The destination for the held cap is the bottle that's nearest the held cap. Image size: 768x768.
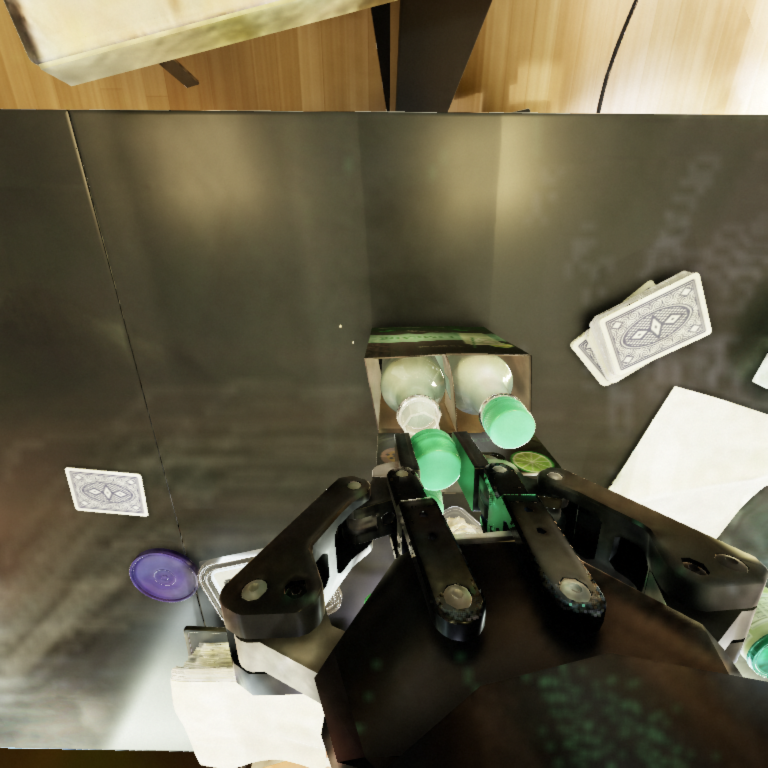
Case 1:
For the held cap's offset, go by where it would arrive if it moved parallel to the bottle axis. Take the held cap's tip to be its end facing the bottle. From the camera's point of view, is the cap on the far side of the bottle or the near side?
The far side
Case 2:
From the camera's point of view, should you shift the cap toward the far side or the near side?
The near side
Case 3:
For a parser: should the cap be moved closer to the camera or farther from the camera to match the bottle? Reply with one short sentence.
It should be moved closer to the camera.
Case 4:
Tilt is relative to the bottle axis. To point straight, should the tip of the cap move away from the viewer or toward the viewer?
away
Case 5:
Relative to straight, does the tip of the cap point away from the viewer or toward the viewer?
toward
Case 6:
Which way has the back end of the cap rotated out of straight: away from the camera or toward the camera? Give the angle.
Away from the camera, 5°
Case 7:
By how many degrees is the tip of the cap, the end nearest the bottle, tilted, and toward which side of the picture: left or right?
3° to the left
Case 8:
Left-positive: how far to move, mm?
2.2 mm
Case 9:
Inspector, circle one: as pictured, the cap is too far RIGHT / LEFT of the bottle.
Right
